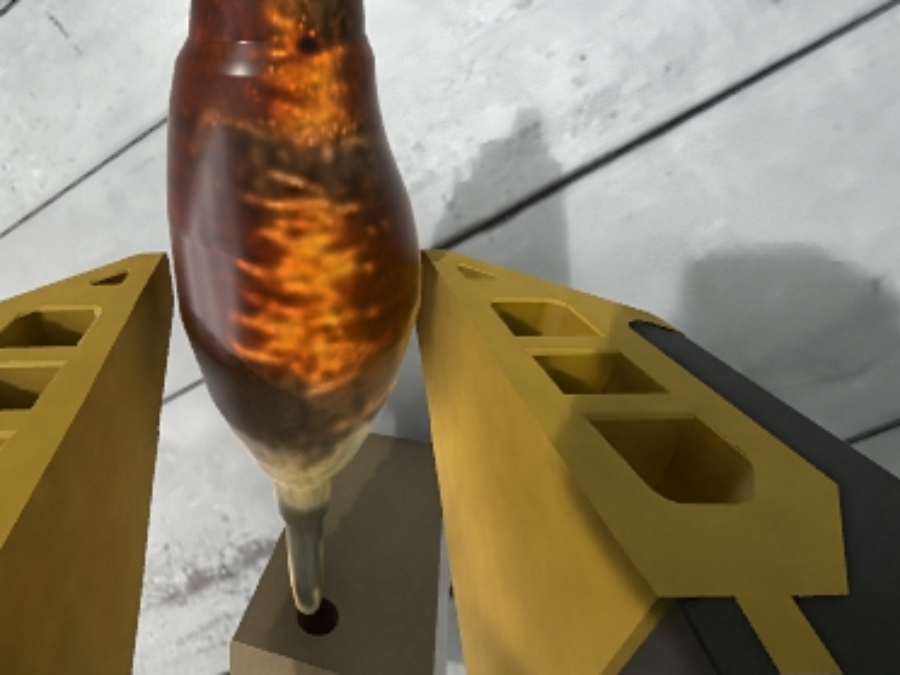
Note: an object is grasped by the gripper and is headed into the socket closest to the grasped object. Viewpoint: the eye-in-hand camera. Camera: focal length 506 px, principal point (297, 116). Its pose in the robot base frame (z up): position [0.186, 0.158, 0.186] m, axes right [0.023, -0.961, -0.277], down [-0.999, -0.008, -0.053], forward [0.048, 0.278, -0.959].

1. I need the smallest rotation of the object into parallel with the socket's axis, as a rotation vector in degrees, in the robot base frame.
[-1, 19, 3]
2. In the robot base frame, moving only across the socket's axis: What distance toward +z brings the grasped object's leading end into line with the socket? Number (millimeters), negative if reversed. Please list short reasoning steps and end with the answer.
Move to the right ≈ 2.0 mm, along [0.03, -0.97, -0.26]
Move further from the camera ≈ 0.3 mm, along [-0.01, 0.26, -0.97]
z: 2.0 × -0.26 + 0.3 × -0.97 = -0.8 mm
So: -0.8
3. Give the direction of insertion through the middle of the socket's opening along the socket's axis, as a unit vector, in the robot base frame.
[-1.00, -0.04, 0.00]
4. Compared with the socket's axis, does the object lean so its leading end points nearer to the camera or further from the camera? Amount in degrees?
Further, 19 deg
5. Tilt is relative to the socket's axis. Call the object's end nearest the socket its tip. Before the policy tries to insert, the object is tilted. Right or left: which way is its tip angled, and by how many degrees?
Right, 2 degrees
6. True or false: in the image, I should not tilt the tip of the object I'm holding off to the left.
False
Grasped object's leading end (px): (308, 600)
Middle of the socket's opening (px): (317, 615)
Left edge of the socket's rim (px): (296, 615)
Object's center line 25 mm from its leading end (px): (302, 515)
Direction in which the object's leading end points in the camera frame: [0.05, 0.96, 0.28]
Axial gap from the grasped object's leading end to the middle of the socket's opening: 3.3 mm
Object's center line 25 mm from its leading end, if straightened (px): (306, 480)
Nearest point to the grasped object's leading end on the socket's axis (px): (317, 599)
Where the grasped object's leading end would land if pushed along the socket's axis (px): (308, 616)
